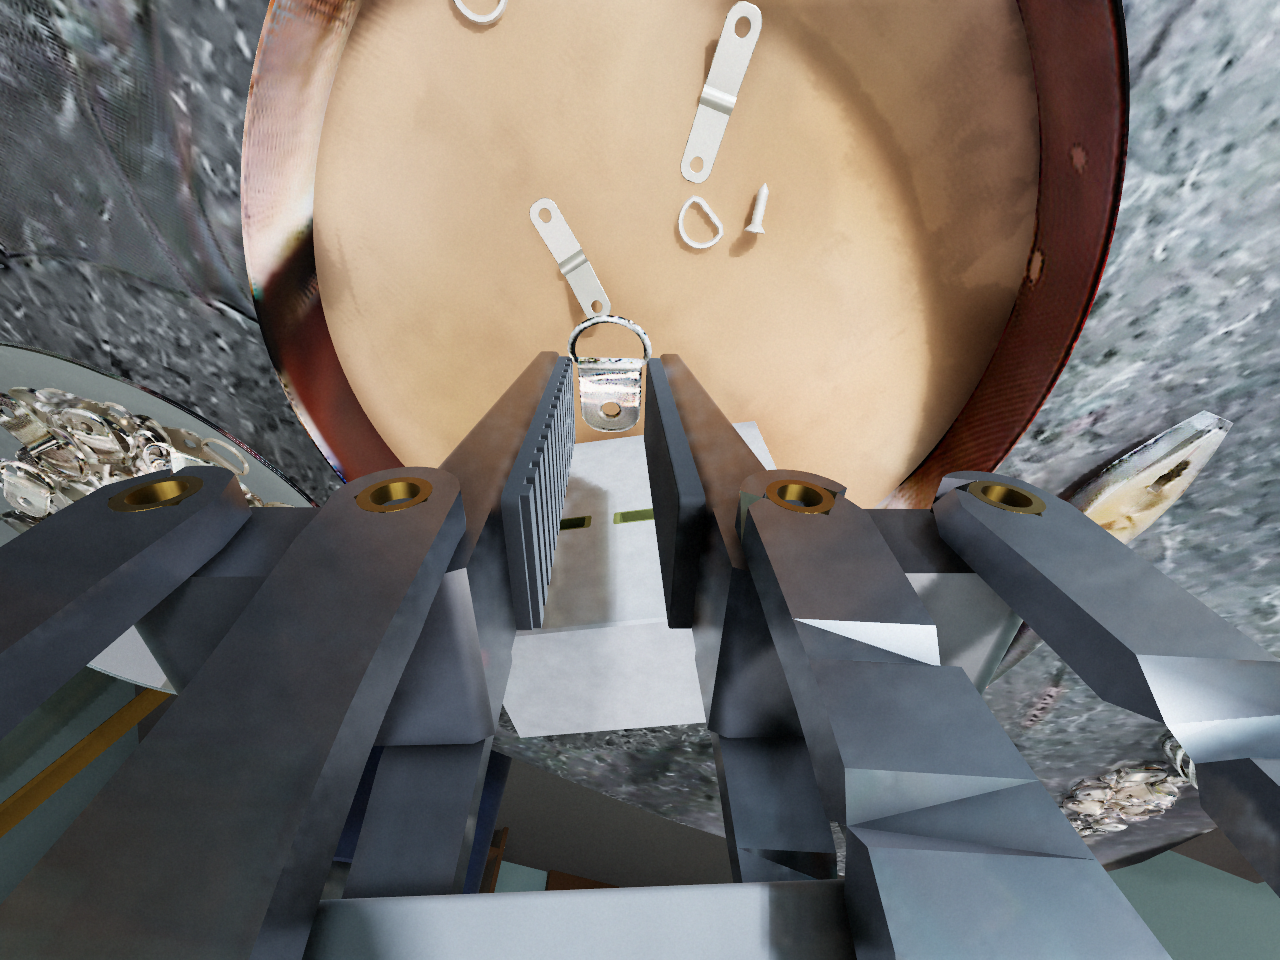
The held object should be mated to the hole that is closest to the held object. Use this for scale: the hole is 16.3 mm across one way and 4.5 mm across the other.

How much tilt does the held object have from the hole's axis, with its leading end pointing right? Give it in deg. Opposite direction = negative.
-8
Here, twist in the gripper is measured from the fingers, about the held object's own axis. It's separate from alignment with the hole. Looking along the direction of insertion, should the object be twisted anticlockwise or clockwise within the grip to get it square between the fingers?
anticlockwise
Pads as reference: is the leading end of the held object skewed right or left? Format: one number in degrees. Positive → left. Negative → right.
-1
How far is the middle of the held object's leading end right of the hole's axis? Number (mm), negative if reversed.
-6
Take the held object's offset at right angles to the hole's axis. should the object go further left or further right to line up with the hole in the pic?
further right
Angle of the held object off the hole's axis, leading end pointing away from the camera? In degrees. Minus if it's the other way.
13
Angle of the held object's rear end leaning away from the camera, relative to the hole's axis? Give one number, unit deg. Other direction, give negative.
-13
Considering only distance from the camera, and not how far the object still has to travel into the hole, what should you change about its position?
Move it closer to the camera
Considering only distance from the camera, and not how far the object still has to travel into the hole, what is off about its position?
It is too far from the camera
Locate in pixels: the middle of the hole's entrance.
(648, 514)
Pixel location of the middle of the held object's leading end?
(611, 431)
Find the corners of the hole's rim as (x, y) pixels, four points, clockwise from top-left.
(619, 512), (677, 506), (678, 515), (619, 522)
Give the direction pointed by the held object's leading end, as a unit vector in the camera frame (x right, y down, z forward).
[-0.03, 0.71, 0.70]
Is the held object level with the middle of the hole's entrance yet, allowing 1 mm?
no
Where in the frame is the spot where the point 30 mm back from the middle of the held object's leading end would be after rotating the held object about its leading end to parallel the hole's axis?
(586, 308)
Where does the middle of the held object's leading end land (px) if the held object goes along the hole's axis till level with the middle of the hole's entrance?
(628, 516)
